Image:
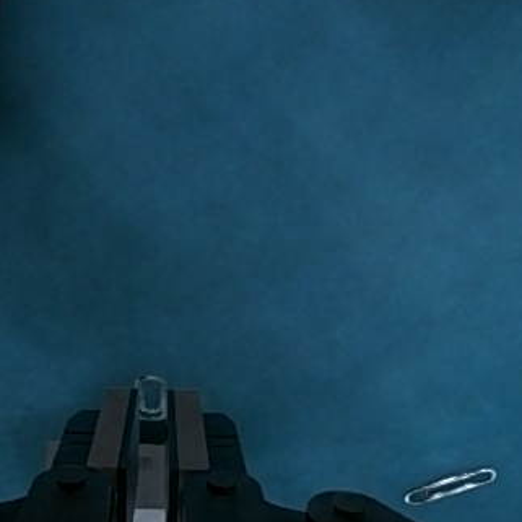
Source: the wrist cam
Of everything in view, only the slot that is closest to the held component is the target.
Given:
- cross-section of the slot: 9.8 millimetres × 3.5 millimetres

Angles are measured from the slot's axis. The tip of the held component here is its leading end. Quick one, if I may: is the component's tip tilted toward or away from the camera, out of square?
Away
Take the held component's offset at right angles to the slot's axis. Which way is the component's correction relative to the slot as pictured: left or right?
Left
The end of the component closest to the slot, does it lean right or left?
It leans right.
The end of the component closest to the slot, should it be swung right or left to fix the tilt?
It should be swung left.
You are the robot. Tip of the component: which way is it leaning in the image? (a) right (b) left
a
